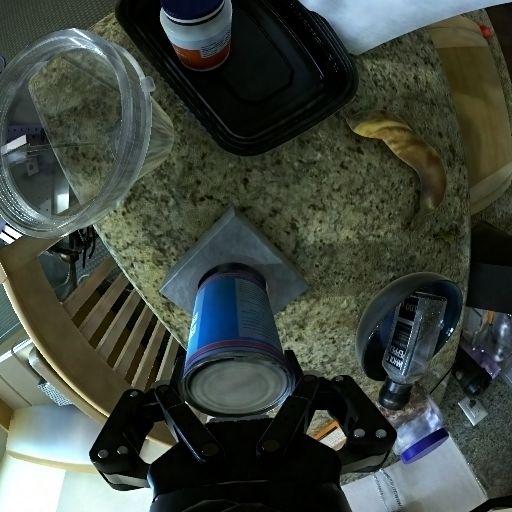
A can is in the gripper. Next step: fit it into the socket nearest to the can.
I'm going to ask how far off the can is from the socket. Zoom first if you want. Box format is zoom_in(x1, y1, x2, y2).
zoom_in(120, 230, 330, 440)
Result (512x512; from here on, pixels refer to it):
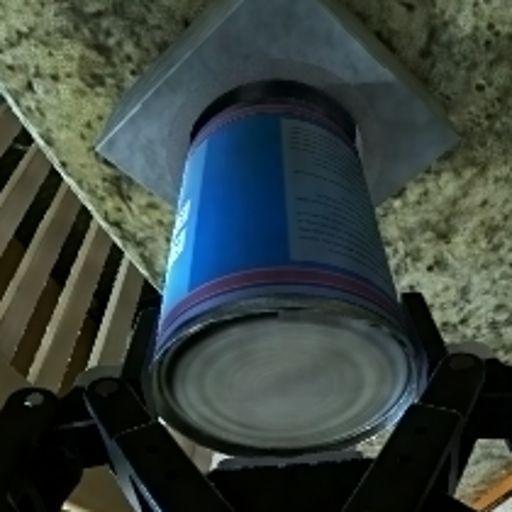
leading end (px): x=273, y=172
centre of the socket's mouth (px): x=274, y=158
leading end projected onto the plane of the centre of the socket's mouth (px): x=272, y=165
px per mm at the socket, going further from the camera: 2.0
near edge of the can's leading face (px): x=268, y=95
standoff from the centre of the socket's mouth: 4.7 mm
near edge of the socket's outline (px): x=270, y=79
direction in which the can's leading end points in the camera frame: [-0.11, -0.40, 0.91]
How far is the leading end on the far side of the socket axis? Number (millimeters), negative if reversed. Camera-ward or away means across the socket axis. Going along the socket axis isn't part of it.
+3.5
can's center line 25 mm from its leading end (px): x=274, y=208
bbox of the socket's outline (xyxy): [187, 79, 362, 226]
